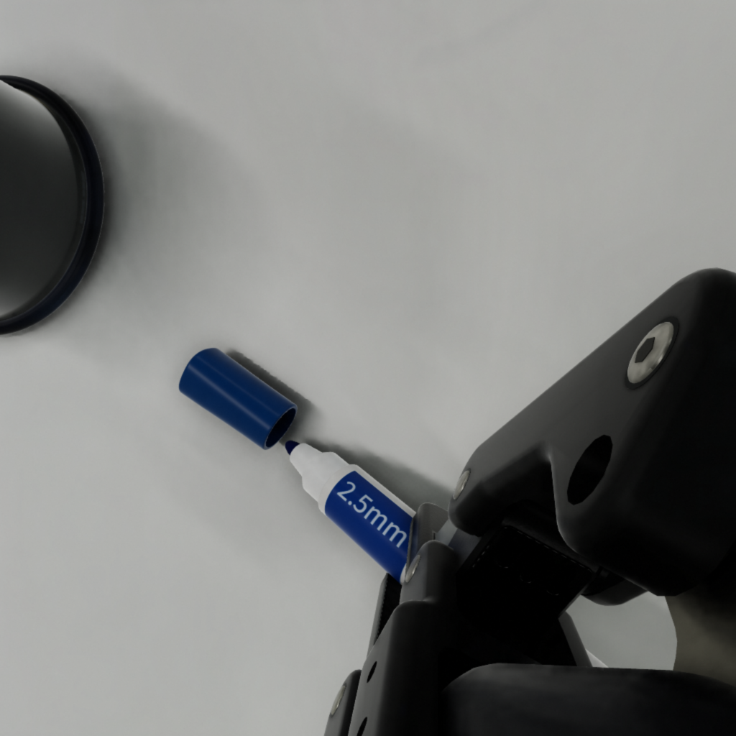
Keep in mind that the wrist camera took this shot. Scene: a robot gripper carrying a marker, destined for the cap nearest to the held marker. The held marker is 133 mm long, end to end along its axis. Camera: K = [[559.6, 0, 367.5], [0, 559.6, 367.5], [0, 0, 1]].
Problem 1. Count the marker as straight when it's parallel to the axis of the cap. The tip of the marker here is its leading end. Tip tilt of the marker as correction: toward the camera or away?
As correction, the tip should be tilted 23° toward the camera.
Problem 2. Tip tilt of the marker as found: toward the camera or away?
As found, the tip is tilted 23° away from the camera.
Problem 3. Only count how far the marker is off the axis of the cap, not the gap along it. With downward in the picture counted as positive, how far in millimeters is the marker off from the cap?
+3 mm
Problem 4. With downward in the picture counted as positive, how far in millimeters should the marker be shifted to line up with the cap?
-3 mm
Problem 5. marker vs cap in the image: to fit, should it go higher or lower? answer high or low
high
